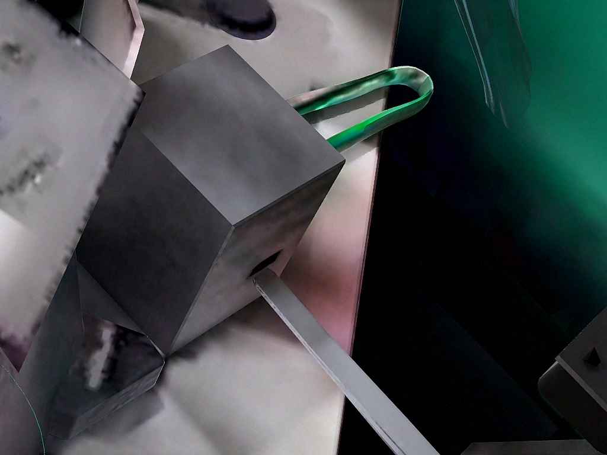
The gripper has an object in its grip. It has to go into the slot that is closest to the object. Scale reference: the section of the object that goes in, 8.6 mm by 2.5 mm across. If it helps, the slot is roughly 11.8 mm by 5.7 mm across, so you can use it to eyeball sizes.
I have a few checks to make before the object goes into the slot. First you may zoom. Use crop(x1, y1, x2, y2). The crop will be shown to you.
crop(200, 240, 330, 370)
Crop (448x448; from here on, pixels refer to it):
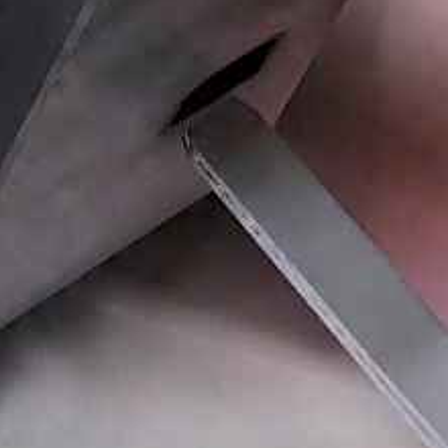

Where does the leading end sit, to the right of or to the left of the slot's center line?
left

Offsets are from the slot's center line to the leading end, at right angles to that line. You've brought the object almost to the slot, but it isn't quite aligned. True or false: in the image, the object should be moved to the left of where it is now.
False

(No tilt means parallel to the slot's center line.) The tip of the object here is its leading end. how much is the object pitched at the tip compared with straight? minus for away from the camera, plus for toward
+9.0°

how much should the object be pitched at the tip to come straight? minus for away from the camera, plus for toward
-9.0°

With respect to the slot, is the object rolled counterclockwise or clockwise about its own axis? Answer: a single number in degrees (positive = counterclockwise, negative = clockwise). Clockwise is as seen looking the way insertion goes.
-0.8

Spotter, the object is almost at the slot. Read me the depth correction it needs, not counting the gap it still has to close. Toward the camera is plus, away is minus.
+2.2 mm

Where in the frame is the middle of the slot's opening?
x=223, y=81

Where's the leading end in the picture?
x=206, y=115

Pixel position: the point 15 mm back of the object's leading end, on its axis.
x=323, y=245

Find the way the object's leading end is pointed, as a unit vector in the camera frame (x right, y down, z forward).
[-0.67, -0.74, 0.10]

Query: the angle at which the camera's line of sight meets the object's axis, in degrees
84.5

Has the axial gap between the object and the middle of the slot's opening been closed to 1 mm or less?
yes

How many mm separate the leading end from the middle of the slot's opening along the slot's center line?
0.5 mm

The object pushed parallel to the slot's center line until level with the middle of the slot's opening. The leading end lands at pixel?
x=202, y=110
